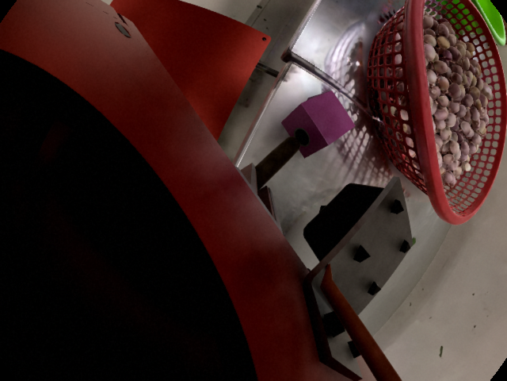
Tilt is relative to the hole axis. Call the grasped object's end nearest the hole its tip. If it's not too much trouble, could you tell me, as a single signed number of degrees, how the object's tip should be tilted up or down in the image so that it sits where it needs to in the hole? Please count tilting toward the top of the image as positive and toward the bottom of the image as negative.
-9°

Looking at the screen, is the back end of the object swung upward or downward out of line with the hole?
downward

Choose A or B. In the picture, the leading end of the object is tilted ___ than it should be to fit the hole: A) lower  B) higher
B

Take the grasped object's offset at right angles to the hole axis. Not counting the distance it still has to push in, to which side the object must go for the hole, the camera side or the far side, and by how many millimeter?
To the camera side, 2.3 mm.

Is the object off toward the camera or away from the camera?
away from the camera

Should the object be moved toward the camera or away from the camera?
toward the camera

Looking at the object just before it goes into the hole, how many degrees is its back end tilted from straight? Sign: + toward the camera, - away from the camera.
+7°

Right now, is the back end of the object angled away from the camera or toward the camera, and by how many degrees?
Toward the camera, 7 degrees

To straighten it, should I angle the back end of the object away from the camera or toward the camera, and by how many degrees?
Away from the camera, 7 degrees
